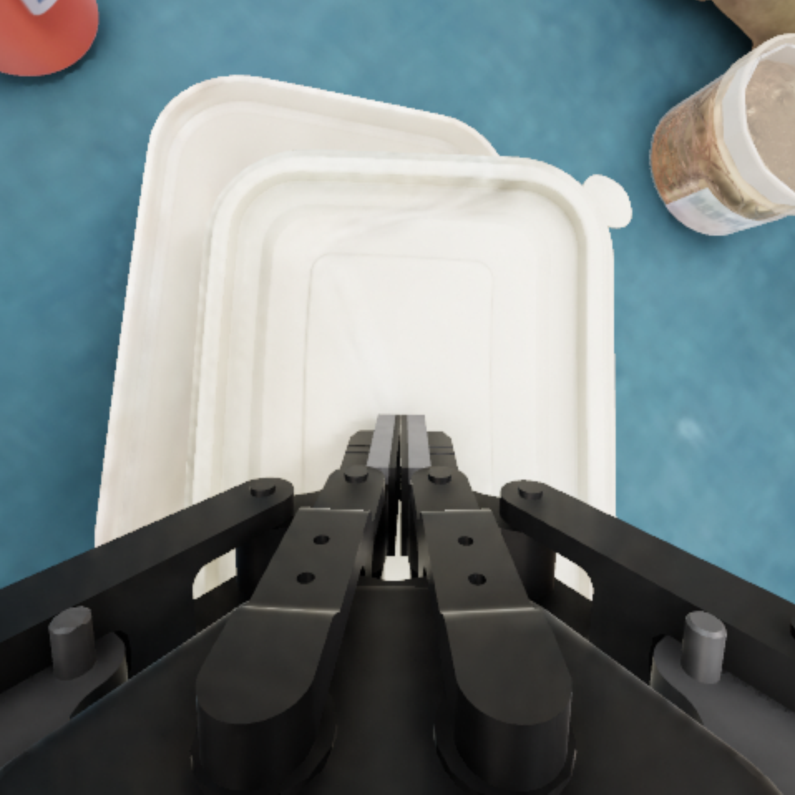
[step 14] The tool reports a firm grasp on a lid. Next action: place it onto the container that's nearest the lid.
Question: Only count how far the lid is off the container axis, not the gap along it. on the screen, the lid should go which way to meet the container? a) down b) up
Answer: b
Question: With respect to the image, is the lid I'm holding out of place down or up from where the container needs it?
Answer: down
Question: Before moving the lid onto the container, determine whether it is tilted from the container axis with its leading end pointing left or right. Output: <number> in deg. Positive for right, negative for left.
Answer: 14
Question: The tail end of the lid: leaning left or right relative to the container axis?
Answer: Left
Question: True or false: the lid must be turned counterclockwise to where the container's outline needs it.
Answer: False
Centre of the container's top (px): (330, 349)
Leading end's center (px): (409, 442)
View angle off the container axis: 7°
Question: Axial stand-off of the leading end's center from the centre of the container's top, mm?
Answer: Hard to tell when looking along the axis: about 6 to 26 mm. A side view would help.
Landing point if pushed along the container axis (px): (393, 434)
